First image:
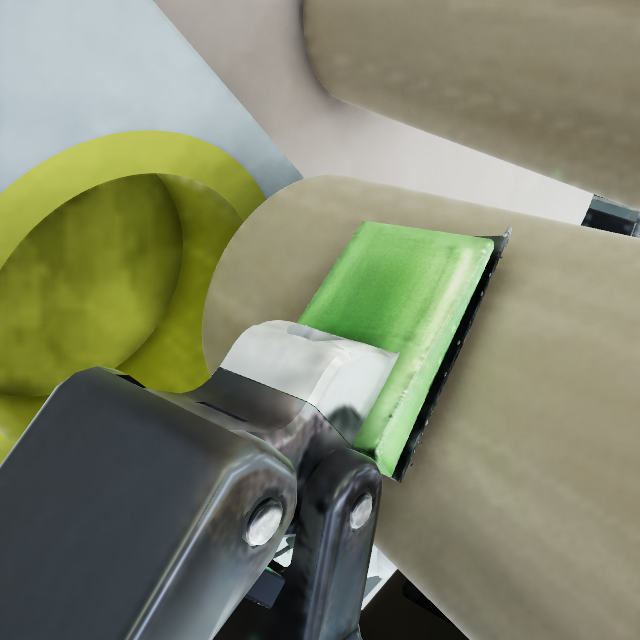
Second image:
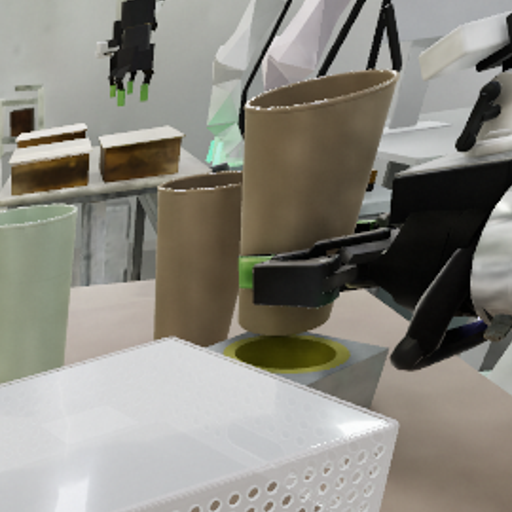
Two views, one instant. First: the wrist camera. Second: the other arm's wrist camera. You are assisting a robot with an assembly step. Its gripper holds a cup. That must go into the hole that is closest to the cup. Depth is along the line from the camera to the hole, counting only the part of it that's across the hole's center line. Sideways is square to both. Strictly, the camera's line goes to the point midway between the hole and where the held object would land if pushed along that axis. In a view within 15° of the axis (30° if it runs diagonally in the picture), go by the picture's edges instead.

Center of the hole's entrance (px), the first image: [141, 327]
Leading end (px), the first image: [306, 299]
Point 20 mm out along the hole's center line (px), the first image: [194, 366]
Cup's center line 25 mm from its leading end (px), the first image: [375, 336]
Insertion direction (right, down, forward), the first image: [-0.73, -0.40, 0.55]
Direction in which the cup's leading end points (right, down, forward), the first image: [-0.67, -0.37, 0.64]
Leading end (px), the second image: [282, 319]
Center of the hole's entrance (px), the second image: [284, 352]
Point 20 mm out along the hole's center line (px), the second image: [289, 327]
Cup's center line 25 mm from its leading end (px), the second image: [287, 289]
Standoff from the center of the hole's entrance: 13 mm
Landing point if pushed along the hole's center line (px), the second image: [278, 335]
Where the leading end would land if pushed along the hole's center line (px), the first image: [271, 280]
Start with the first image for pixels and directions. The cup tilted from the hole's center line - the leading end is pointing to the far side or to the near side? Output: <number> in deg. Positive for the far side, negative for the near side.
+6
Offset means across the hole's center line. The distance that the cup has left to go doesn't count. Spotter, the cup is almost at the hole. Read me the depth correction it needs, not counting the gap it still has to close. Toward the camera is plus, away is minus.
+31 mm
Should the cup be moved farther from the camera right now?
No
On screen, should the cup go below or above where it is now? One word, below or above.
below
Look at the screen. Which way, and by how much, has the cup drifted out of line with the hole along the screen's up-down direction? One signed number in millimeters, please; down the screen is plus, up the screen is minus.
-27 mm
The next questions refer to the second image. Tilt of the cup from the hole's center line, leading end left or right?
Right
